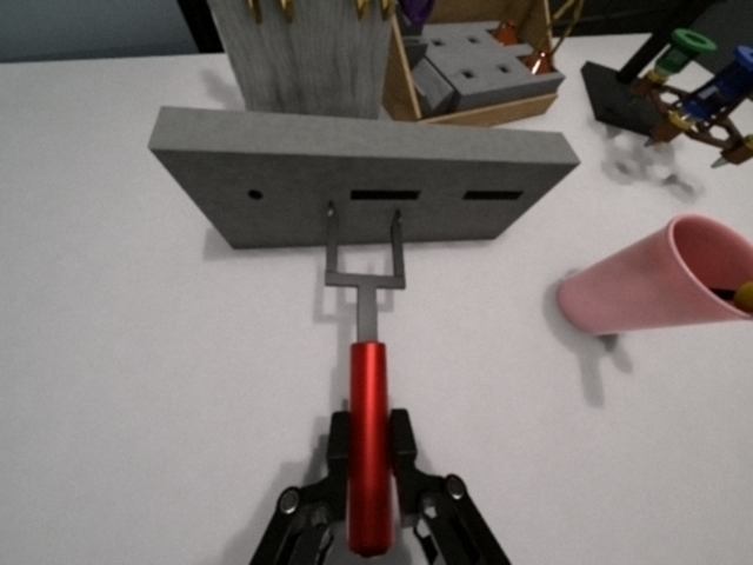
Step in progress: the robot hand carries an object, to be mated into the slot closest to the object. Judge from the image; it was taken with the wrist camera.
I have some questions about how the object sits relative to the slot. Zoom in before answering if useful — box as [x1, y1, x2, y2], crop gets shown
[220, 90, 590, 460]
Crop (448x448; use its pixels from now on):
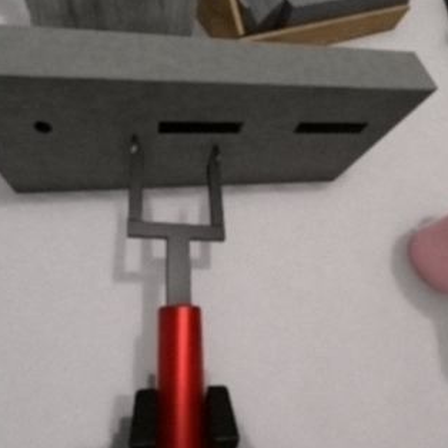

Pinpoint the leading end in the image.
(176, 141)

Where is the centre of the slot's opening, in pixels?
(201, 127)

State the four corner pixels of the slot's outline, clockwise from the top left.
(158, 121), (244, 122), (239, 133), (158, 133)

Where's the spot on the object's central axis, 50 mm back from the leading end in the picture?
(177, 232)

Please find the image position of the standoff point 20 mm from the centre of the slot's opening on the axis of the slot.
(207, 159)

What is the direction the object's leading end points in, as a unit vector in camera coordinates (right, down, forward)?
[-0.03, -0.94, 0.35]

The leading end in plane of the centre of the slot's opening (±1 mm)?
No

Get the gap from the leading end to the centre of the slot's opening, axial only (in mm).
7.2 mm

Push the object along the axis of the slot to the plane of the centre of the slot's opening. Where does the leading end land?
(174, 130)

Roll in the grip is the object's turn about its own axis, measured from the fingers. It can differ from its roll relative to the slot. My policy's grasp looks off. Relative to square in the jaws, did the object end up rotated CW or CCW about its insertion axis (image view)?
CW

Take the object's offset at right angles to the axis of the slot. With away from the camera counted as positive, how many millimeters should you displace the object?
2.1 mm

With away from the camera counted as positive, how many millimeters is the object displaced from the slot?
-2.1 mm

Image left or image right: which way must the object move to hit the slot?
Image right

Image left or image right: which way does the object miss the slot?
Image left

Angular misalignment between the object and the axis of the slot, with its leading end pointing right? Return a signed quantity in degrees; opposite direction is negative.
6

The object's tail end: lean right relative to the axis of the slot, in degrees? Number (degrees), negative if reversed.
-6

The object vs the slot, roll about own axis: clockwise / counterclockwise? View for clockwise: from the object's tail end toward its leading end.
Clockwise

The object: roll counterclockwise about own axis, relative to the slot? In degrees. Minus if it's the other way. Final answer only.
-5

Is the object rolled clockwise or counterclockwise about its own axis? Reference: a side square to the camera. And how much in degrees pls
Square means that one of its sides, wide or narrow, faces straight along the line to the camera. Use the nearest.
Clockwise, 11°
